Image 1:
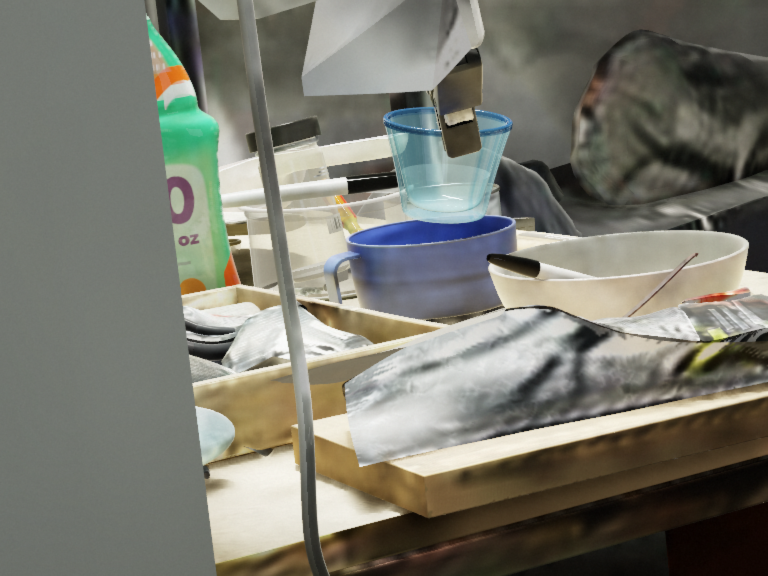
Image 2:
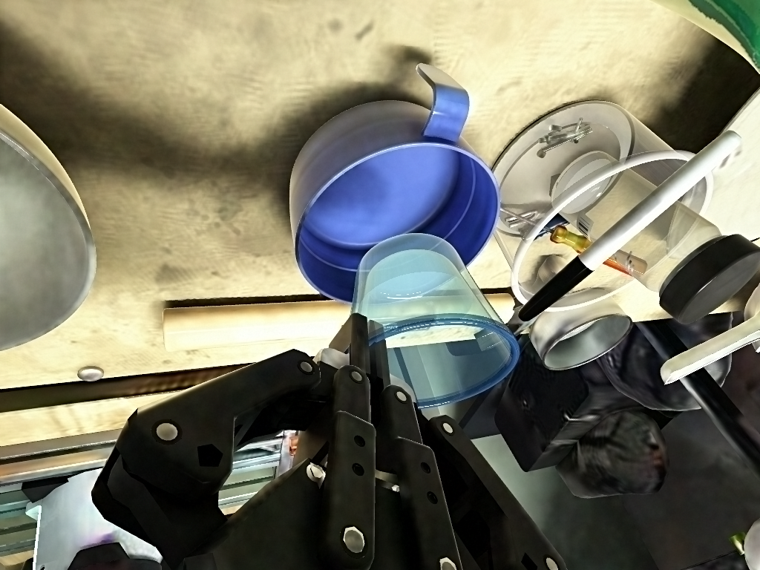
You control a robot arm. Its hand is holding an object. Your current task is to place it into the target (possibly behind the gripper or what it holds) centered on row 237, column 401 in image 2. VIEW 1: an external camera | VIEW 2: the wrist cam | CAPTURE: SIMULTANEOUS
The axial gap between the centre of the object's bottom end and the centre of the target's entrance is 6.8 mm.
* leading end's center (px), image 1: (443, 215)
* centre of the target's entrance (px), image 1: (430, 229)
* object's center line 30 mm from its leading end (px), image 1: (445, 168)
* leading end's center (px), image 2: (407, 265)
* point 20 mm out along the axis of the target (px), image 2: (414, 265)
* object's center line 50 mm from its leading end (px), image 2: (424, 349)
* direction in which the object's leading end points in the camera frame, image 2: [-0.12, -0.79, 0.61]
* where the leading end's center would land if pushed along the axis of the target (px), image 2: (403, 256)
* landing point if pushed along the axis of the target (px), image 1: (445, 225)

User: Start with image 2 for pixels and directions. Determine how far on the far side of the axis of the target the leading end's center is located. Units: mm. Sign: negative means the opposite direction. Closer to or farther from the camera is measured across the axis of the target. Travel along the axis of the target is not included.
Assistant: 14.1

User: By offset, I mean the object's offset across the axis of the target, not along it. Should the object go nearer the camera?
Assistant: Yes
